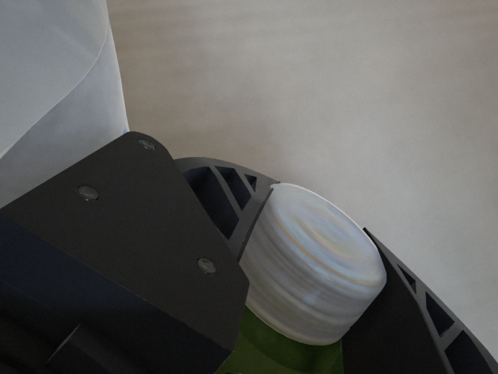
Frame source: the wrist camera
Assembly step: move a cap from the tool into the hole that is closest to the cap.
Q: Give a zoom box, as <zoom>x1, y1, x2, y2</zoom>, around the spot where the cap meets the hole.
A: <zoom>200, 154, 420, 374</zoom>
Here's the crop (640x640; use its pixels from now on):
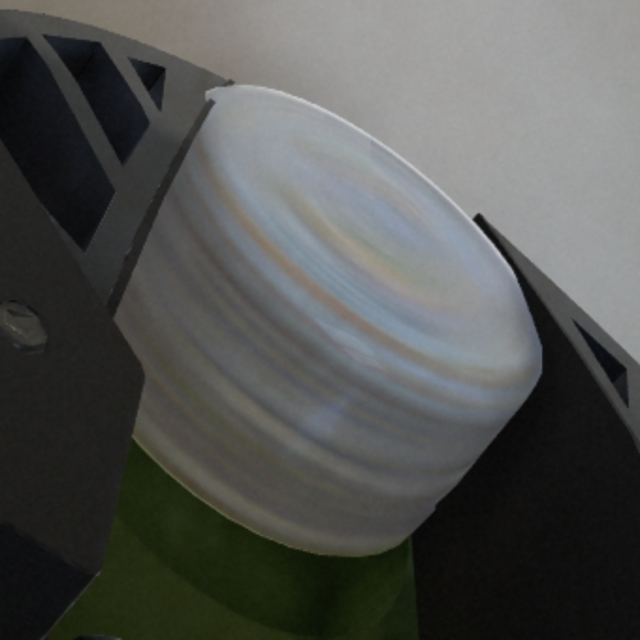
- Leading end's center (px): x=245, y=372
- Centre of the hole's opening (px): x=227, y=412
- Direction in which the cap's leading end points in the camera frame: [-0.52, 0.75, 0.40]
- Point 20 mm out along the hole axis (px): x=365, y=278
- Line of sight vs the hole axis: 57.5°
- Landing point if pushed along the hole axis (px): x=224, y=393
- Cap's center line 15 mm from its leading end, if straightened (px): x=347, y=271
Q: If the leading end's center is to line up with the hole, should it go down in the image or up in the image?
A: Down
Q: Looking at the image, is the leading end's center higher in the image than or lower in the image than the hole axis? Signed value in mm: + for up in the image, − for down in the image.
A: 1.5
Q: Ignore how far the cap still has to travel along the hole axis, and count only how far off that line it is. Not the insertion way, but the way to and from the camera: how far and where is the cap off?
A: 1.9 mm too far from the camera
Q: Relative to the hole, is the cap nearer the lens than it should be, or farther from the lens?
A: Farther
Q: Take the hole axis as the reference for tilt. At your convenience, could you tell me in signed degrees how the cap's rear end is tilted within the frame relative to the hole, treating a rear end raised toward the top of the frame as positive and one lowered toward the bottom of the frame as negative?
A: +4.5°
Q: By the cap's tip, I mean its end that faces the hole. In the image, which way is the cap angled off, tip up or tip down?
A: Tip down
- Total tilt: 4.5°
